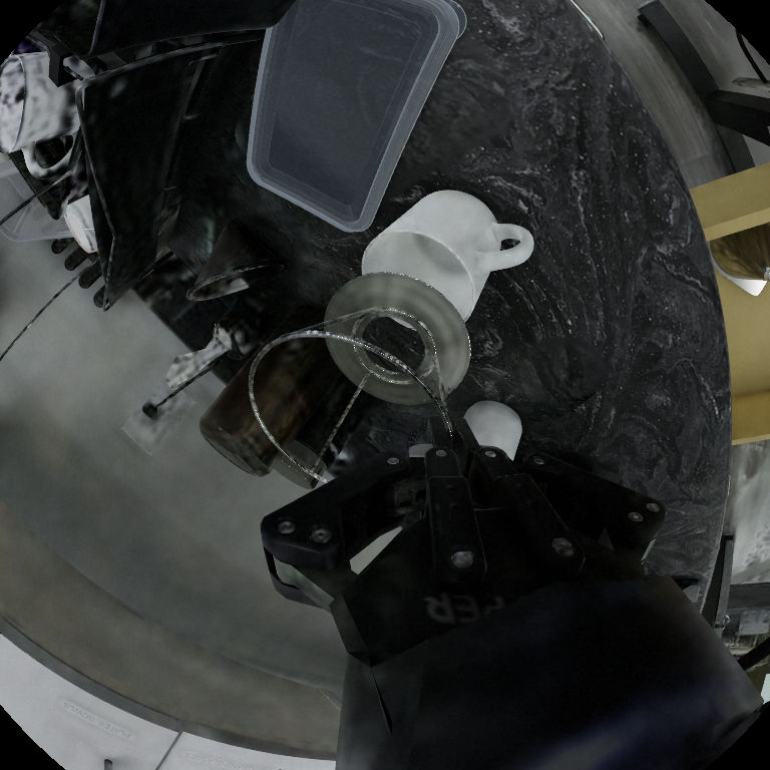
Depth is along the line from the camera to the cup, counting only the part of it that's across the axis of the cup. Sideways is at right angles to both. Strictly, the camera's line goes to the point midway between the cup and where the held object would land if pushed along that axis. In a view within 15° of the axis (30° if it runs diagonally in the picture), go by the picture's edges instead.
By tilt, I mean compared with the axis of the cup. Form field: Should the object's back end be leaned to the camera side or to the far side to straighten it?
The back end should be leaned 16° to the far side.

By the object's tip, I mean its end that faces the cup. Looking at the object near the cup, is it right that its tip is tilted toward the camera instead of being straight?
No

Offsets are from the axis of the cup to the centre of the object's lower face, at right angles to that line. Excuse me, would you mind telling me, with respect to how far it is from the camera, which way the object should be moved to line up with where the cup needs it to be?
Nearer the camera

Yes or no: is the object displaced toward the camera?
No

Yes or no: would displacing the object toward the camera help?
Yes
